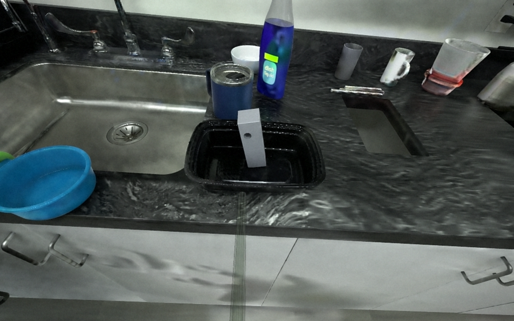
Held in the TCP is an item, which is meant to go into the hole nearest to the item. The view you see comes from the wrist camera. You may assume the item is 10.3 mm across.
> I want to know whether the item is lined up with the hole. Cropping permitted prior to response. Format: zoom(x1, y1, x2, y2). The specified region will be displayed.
zoom(180, 100, 310, 230)
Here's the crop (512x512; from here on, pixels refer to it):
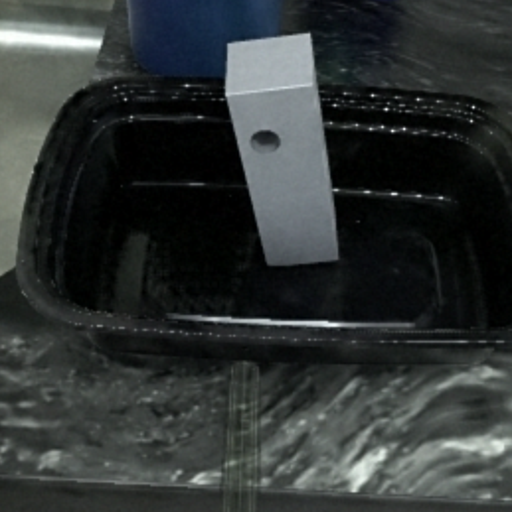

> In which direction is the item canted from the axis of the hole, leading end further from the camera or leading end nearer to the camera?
Further

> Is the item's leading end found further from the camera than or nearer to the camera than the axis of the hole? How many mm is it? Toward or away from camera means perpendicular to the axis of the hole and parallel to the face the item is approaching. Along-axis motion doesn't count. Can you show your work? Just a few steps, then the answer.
Leading end at (244, 373), hole at (265, 142)
Gap along the axis ≈ 113.1 mm
Pushed straight in, it lands at (248, 137)
Its miss has a component of 4.3 px nearer to the camera
Scale that way ≈ 1.87 px/mm
Offset = 4.3 / 1.87 = 2.3 mm
Answer: Nearer, 2.3 mm

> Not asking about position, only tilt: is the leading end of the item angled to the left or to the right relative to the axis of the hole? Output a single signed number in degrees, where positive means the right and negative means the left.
0
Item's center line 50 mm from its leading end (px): (239, 490)
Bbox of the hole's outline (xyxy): [249, 130, 280, 153]
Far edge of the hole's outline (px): (264, 153)
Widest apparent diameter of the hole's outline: 31 px
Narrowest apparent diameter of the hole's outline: 23 px
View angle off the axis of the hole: 41 degrees
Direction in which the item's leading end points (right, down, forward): [-0.04, -0.47, 0.88]
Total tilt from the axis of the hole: 19 degrees
